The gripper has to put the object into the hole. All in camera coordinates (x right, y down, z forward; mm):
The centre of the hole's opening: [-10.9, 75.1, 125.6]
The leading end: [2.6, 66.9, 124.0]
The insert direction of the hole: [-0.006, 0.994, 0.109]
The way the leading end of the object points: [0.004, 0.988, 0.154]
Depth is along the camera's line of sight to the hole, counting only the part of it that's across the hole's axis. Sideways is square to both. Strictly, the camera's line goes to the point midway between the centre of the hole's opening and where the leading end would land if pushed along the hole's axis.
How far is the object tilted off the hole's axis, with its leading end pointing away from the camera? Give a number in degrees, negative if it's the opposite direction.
3

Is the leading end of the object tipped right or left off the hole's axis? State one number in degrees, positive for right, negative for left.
1

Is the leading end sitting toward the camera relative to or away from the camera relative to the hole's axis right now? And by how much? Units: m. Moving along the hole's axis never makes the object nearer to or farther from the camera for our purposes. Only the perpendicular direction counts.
0.0011 m toward

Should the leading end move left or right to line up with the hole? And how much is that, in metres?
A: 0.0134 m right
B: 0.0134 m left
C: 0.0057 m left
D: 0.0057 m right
B
